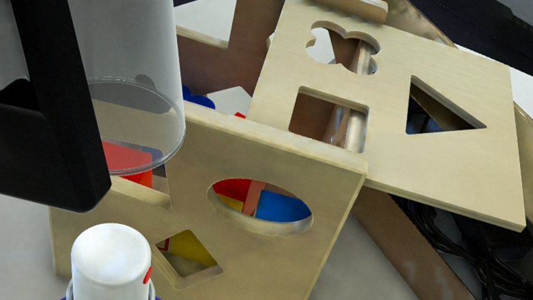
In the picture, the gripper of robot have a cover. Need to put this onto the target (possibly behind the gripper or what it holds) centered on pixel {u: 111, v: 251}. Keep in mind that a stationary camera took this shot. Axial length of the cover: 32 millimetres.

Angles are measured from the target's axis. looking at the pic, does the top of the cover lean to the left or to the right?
left

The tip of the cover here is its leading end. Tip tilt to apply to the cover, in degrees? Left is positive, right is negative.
+3.3°
